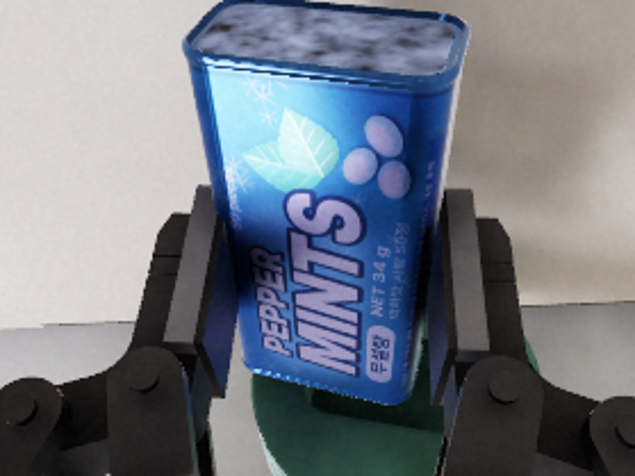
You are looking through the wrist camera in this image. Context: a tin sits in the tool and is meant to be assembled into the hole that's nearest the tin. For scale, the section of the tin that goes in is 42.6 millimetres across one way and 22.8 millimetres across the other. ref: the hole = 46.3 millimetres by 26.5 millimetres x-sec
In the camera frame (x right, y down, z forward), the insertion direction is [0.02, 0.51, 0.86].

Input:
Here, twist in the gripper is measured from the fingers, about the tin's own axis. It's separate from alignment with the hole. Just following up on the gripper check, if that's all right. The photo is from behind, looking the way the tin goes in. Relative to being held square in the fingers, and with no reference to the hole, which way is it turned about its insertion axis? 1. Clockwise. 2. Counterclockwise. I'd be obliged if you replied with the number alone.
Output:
1
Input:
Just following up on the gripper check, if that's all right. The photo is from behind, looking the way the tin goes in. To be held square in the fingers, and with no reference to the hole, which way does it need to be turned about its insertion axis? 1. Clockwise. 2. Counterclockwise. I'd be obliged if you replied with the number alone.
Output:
2
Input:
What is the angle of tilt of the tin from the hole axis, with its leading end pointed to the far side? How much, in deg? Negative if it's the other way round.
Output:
-10
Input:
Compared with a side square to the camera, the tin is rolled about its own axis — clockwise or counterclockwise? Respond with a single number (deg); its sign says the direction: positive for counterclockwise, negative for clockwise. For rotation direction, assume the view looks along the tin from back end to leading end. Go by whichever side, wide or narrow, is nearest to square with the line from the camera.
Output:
-16
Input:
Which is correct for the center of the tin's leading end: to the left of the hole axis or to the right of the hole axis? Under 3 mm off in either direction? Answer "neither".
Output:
Left
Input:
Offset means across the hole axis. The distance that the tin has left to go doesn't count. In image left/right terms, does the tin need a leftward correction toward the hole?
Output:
No
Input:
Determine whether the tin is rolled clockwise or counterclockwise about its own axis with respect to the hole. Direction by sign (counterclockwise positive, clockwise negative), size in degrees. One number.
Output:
-5
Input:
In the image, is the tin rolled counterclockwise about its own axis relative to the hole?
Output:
No
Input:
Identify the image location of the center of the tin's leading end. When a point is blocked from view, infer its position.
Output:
[331, 353]
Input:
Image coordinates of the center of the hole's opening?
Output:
[396, 377]
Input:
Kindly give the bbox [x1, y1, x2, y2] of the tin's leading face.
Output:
[242, 308, 420, 404]
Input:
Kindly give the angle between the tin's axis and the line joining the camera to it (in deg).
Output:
39
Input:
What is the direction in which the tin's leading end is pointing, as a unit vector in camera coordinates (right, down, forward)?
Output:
[0.01, 0.65, 0.76]
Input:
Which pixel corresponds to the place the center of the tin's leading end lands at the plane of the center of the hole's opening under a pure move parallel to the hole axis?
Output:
[331, 377]
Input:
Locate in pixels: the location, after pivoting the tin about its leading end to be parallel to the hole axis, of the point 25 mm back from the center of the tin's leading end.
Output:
[331, 295]
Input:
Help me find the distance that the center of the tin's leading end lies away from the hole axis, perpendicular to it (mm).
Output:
17
